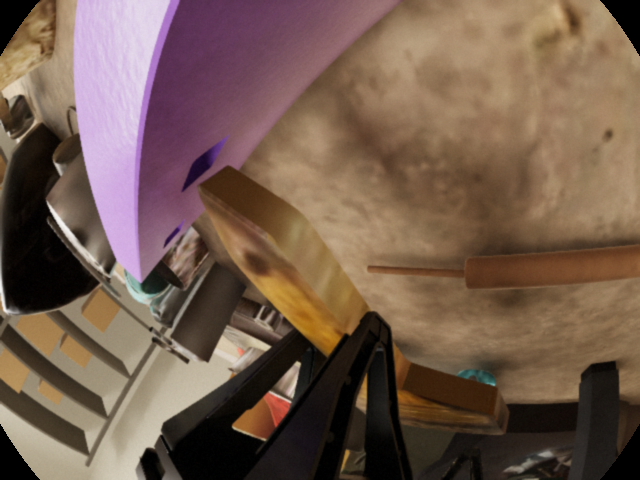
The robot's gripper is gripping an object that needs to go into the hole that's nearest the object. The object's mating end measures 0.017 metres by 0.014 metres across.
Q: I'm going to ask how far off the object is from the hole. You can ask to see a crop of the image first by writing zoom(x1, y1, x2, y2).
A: zoom(150, 80, 380, 310)
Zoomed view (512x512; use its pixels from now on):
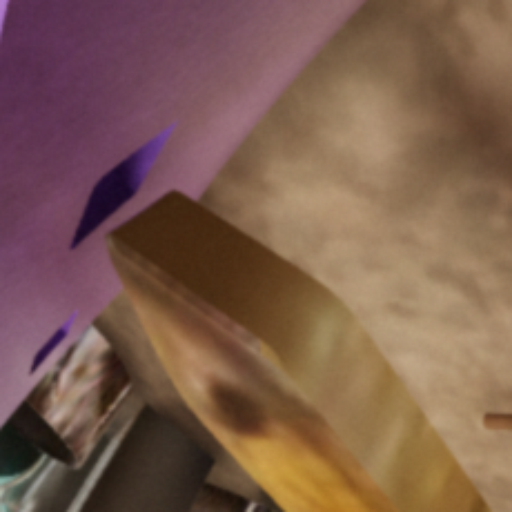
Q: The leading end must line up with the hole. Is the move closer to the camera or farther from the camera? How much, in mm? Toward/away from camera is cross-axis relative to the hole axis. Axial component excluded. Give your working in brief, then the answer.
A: Leading end at [137, 212], hole at [119, 188]
Gap along the axis ≈ 3.5 mm
Pushed straight in, it lands at [120, 195]
Its miss has a component of 5.7 px farther from the camera
Scale that way ≈ 1.44 px/mm
Offset = 5.7 / 1.44 = 4.0 mm
Answer: 4.0 mm closer
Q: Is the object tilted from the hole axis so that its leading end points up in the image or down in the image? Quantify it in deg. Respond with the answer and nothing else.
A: 9 degrees up
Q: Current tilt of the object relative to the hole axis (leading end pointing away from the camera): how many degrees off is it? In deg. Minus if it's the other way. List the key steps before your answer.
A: If it were straight, the object would be seen about 81° from end-on
It's seen about 81° from end-on
Its tail end leans 81 - 81 = 0°
Answer: 0
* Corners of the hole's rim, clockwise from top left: [95, 182], [178, 120], [136, 193], [67, 254]
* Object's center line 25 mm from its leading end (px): [245, 348]
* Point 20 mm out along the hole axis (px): [224, 287]
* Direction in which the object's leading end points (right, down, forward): [-0.58, -0.76, -0.31]
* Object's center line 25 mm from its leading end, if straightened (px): [264, 330]
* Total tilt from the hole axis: 9 degrees
